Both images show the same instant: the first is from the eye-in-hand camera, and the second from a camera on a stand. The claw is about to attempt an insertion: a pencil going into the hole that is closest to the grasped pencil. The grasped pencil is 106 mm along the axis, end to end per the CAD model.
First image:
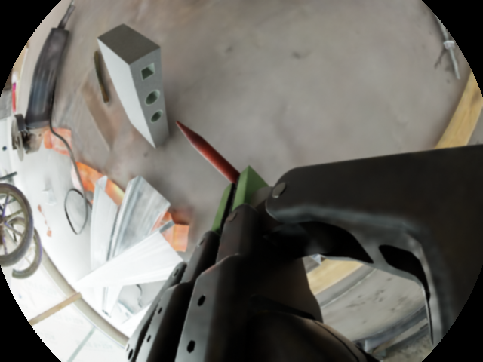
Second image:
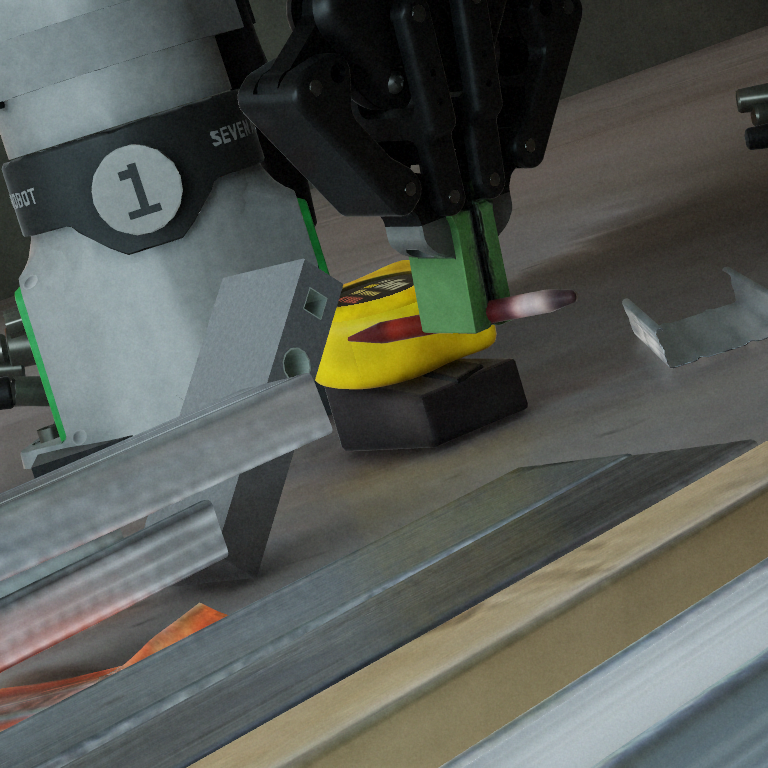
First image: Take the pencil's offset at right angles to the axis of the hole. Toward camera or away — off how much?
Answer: 5.2 mm toward the camera.
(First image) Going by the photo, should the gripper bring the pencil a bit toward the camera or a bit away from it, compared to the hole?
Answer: A bit away from the camera, 5.2 mm.
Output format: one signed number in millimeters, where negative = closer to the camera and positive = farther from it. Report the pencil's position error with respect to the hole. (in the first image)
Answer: -5.2
